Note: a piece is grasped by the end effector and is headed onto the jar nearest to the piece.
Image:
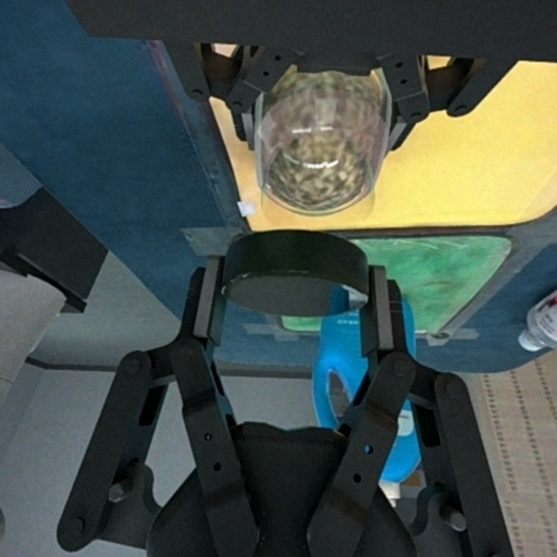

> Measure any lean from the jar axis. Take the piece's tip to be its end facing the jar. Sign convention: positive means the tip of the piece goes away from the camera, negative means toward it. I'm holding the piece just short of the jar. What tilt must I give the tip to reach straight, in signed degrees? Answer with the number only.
10.6

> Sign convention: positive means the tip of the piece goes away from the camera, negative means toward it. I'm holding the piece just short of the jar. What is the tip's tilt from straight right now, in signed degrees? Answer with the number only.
-10.6

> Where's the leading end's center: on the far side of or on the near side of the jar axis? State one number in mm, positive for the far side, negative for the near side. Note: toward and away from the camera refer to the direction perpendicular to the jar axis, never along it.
-1

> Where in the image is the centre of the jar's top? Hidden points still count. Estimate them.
(316, 191)

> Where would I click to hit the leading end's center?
(295, 263)

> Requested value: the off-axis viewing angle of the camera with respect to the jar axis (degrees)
42.5 deg

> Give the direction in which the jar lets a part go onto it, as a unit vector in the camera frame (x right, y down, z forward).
[0.07, -0.85, 0.52]

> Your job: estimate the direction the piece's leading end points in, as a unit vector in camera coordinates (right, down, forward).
[0.07, -0.93, 0.35]

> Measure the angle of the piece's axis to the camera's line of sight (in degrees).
66.4 deg

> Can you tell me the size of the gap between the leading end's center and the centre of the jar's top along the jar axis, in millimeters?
49 mm

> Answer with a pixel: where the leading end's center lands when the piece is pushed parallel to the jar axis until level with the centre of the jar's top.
(299, 189)

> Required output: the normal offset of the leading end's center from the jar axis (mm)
9 mm
